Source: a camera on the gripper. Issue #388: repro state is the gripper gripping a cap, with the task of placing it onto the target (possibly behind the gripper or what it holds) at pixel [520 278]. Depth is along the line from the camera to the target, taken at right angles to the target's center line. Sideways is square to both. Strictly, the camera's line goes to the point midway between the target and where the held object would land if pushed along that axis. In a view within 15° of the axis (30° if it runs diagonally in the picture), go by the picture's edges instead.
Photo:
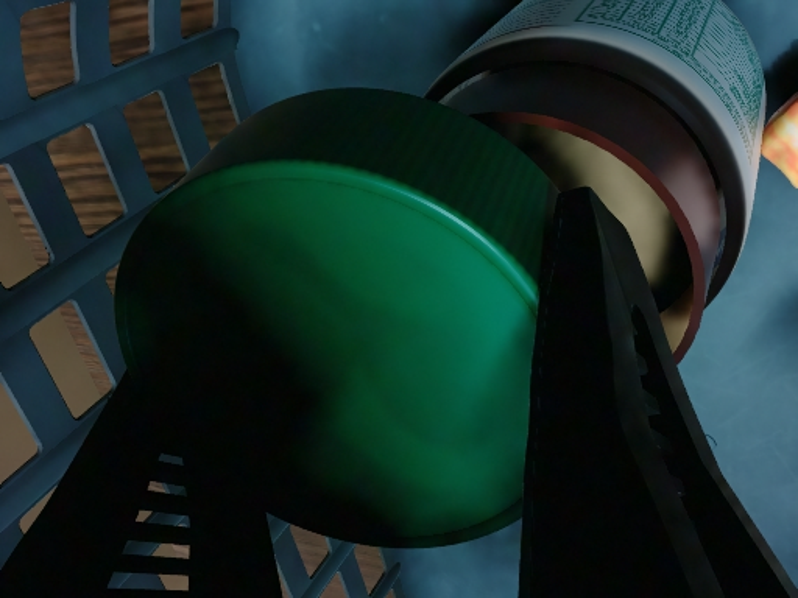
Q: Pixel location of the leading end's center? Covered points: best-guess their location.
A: (381, 293)

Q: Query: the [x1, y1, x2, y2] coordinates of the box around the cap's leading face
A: [186, 87, 600, 449]

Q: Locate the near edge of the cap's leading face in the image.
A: (480, 121)

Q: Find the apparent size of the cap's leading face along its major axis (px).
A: 431

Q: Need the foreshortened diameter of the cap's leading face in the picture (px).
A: 340

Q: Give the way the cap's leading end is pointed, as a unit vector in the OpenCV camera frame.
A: [0.27, -0.56, 0.79]

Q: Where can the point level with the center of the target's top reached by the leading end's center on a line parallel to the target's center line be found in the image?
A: (420, 242)

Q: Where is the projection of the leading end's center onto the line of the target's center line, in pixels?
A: (488, 334)

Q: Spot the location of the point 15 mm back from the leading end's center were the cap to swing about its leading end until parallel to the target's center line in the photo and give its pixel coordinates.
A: (338, 349)

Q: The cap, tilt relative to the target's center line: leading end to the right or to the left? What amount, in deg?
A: 7 degrees left

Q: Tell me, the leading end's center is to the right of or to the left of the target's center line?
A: left

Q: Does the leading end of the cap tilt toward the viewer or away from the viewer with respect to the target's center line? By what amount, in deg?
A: 4 degrees away

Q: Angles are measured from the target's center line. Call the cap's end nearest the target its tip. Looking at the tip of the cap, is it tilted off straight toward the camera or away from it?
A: Away
